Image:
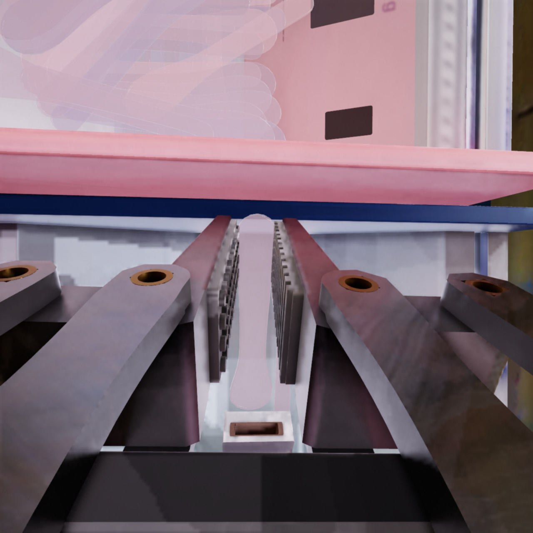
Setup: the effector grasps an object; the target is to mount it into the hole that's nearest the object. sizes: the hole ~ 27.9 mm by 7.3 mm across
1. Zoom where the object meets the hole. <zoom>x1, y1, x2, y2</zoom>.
<zoom>140, 270, 380, 510</zoom>
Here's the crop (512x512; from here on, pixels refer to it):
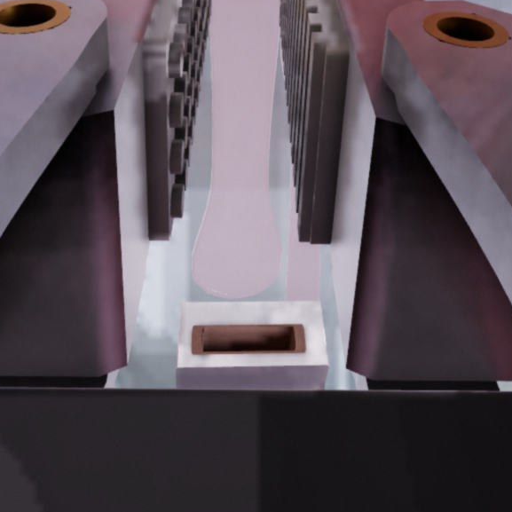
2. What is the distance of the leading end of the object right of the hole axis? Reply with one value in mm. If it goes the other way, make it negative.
-4.6
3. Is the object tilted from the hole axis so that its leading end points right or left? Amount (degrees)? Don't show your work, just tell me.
right, 1°
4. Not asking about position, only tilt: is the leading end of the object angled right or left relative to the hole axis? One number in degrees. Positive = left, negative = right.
-1
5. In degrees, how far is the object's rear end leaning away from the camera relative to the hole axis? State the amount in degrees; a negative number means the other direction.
-5
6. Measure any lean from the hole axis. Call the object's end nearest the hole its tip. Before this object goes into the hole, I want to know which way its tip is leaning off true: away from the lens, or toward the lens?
Away from the lens
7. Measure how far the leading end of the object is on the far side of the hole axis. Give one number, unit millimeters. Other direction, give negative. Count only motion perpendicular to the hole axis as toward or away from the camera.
-7.6
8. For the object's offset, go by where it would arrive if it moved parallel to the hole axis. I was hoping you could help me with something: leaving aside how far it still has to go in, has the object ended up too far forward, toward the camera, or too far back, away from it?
forward
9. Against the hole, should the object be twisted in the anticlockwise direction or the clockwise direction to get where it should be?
clockwise
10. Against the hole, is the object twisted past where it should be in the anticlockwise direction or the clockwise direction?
anticlockwise
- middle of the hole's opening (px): (248, 338)
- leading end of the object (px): (235, 296)
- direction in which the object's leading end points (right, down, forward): [-0.05, 0.79, 0.61]
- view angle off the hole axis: 30°
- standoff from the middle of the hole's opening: 32.5 mm
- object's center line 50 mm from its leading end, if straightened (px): (245, 161)
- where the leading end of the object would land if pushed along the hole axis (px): (230, 363)
